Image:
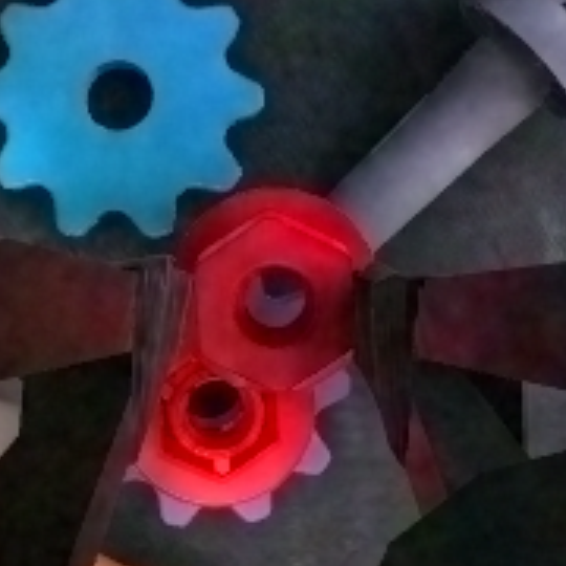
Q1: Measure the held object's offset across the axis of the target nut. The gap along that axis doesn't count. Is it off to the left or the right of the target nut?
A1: right

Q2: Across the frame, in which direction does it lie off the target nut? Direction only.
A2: right

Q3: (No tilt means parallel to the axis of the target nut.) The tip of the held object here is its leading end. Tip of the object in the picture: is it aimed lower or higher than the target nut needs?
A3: higher

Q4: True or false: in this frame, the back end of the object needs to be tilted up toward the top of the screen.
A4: True

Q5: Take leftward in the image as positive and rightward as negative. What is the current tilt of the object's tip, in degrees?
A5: -6.4°

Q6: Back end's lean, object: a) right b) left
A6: b

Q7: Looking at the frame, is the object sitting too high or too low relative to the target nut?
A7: Too high

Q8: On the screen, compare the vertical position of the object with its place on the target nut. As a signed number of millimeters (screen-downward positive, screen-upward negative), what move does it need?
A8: +22 mm
